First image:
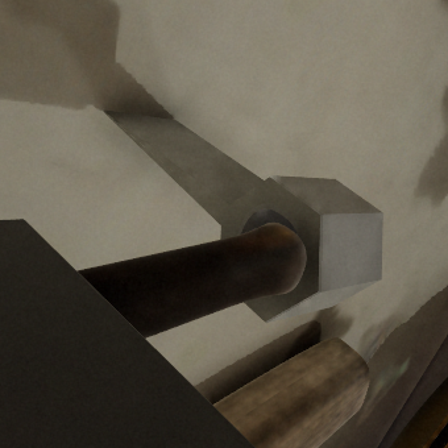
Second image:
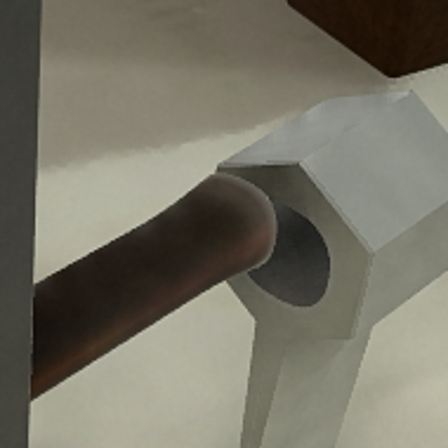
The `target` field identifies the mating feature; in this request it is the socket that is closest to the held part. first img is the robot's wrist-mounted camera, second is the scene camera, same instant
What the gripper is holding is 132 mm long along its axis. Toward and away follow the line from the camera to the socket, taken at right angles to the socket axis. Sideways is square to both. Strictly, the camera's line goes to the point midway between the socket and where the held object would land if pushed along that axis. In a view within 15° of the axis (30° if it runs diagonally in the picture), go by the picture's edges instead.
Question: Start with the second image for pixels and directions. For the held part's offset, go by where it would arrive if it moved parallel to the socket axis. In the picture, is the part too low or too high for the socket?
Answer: It's too high in the picture.
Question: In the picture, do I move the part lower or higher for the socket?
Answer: Move it lower in the picture.
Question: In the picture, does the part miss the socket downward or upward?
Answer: It misses upward in the picture.
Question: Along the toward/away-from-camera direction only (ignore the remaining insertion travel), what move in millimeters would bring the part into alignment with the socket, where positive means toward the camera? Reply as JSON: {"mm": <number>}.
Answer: {"mm": -3.4}
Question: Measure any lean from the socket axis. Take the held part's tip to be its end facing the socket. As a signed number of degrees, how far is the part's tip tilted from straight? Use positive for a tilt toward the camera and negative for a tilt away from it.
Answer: -6°
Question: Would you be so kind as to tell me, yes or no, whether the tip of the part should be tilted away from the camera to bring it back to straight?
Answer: No
